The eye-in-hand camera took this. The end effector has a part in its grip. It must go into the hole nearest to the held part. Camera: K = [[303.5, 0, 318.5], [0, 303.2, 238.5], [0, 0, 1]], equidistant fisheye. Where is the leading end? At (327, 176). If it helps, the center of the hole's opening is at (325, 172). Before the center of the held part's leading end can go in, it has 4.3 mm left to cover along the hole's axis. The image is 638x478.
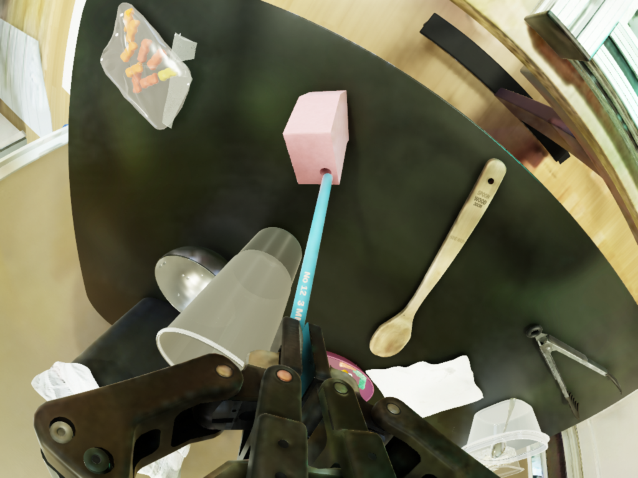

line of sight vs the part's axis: 36°
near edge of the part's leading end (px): (328, 172)
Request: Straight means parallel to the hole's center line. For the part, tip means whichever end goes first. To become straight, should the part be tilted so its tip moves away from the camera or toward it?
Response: It should be tilted so its tip moves toward the camera.
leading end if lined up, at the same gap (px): (324, 176)
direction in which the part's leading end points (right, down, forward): [0.15, -0.73, 0.67]
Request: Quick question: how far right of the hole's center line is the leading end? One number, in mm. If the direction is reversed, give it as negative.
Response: 2.4
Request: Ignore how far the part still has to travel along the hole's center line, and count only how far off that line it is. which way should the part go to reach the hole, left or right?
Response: left
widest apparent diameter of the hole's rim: 12 px
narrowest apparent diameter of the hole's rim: 8 px
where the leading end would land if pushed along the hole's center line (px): (328, 172)
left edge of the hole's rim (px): (319, 171)
